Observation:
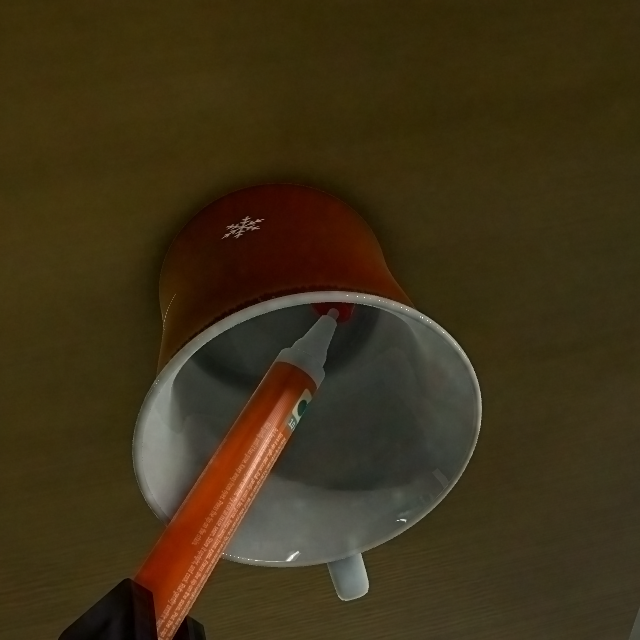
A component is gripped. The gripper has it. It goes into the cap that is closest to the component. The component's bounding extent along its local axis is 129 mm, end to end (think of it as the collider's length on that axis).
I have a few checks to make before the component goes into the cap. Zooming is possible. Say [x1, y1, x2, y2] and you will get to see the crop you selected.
[290, 280, 390, 380]
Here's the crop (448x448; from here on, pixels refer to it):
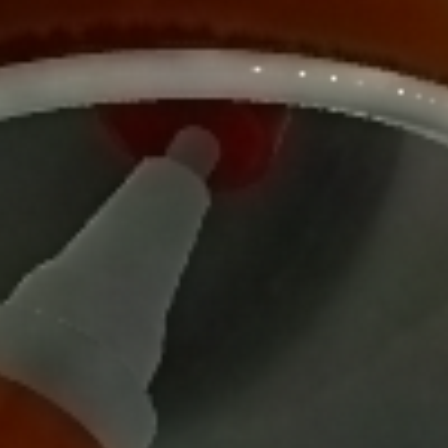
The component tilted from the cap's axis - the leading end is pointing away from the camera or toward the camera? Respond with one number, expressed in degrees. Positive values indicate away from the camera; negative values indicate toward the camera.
-1
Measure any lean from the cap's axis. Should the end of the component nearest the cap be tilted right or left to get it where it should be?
left
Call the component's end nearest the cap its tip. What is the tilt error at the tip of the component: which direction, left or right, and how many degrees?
Right, 4°
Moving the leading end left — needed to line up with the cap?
Yes
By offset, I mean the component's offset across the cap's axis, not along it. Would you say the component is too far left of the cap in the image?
No
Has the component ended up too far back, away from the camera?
No
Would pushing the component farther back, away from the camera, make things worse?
No
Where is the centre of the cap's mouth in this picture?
(182,128)
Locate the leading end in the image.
(203,137)
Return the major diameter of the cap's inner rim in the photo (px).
160 px
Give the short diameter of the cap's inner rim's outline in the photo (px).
91 px
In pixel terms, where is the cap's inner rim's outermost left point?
(110,91)
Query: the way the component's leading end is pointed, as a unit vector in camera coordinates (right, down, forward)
[0.45, -0.72, 0.53]
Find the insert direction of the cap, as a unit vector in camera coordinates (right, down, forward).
[0.39, -0.74, 0.55]
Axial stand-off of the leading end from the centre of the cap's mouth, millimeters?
1.6 mm
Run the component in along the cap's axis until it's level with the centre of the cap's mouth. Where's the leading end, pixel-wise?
(211,122)
